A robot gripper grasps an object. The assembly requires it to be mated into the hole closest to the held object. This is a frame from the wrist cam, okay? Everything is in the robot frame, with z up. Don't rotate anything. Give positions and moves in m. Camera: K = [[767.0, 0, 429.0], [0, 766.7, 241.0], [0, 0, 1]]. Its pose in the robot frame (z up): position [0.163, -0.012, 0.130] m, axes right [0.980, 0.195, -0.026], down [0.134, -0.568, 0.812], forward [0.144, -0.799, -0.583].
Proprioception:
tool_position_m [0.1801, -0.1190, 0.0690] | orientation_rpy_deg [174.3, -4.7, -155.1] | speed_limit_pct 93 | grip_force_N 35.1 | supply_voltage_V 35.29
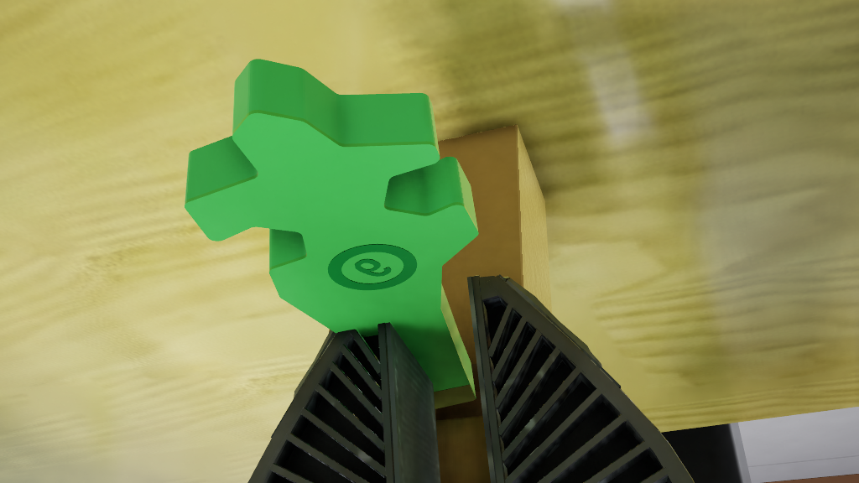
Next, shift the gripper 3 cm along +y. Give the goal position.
[0.1801, -0.0890, 0.0690]

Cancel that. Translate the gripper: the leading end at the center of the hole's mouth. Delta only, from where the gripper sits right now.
[0.0036, -0.0023, -0.0013]
